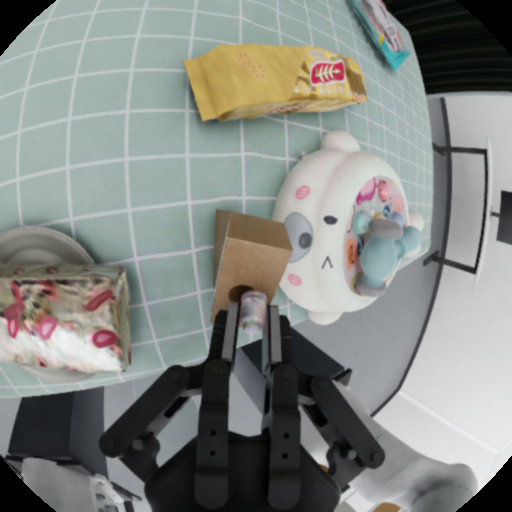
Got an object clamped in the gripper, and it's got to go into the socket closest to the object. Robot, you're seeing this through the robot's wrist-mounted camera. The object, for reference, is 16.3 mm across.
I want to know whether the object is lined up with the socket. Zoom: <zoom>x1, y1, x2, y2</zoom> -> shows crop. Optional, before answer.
<zoom>200, 250, 300, 350</zoom>
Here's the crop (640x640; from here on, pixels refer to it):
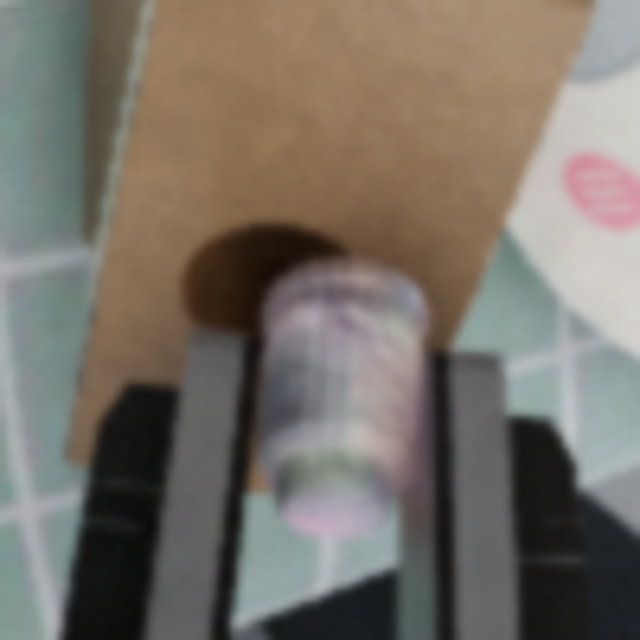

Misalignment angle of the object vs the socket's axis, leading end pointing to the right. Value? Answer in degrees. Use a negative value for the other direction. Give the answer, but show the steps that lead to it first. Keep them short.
Leading end at [345, 308]
20 mm back along its center line: [335, 473]
If it were straight, that would be at [351, 463]
The difference has a component of 16.0 px to the left
At about 11.08 px/mm, that's 16.0 / 11.08 = 1.4 mm
Its tail end leans asin(1.4 / 20) = 4° that way, so its leading end points to the right
Answer: +4

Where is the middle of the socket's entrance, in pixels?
[272, 292]

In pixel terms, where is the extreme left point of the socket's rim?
[180, 292]

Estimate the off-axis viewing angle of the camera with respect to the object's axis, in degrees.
49

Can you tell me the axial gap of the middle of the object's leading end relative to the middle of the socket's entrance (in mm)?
3.1

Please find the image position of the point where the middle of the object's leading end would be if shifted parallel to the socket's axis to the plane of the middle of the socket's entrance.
[344, 287]

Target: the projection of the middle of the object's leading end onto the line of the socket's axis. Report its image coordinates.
[272, 313]
